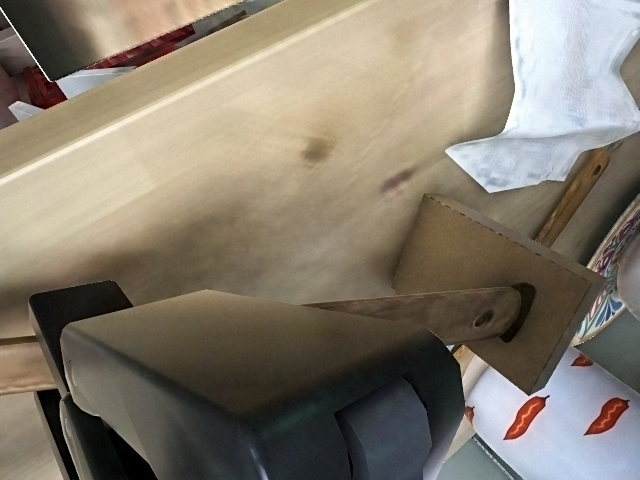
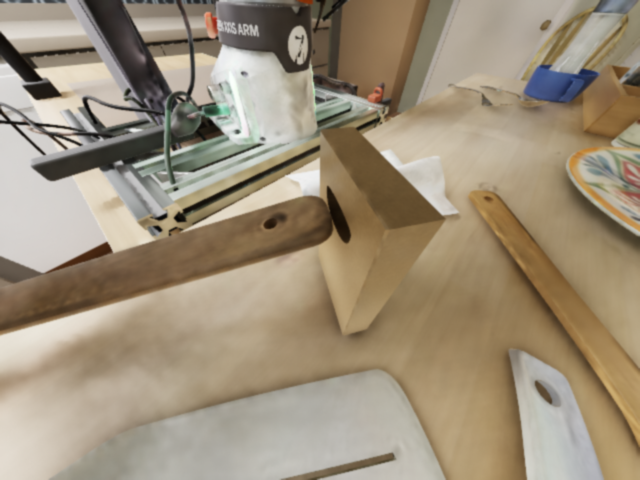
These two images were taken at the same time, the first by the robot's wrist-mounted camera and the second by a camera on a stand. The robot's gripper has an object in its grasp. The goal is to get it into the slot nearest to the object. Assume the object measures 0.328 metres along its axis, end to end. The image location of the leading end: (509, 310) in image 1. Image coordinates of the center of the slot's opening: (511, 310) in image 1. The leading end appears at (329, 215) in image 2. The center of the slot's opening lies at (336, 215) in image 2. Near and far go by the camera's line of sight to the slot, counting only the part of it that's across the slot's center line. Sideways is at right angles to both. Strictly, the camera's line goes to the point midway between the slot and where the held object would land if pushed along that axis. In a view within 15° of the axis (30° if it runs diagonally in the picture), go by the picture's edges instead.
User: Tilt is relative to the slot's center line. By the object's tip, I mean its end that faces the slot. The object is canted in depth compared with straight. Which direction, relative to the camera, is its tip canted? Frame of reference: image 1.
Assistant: Toward the camera

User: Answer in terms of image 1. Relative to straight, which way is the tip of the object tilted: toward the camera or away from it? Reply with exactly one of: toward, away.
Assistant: toward

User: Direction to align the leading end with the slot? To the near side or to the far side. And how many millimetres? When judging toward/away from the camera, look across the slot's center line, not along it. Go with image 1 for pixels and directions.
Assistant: Far side, 0.6 mm

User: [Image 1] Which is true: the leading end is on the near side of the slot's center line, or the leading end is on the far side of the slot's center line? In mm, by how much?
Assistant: Near side, 0.6 mm

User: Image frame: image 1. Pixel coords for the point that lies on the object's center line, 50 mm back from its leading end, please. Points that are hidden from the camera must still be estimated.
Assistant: (427, 318)

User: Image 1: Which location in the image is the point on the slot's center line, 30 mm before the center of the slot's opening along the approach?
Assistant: (474, 321)

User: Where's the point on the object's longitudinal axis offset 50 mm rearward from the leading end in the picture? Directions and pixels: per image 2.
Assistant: (215, 249)

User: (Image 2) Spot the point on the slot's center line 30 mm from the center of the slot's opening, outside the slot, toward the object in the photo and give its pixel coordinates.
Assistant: (265, 227)

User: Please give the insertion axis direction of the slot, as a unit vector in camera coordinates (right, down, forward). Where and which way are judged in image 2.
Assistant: [0.97, -0.18, 0.17]

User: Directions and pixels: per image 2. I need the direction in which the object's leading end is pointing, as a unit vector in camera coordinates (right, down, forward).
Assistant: [0.96, -0.29, 0.04]

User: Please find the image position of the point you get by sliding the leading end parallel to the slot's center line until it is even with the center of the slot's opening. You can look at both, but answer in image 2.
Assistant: (336, 214)

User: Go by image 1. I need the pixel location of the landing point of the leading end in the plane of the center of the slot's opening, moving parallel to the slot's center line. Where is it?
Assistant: (512, 309)
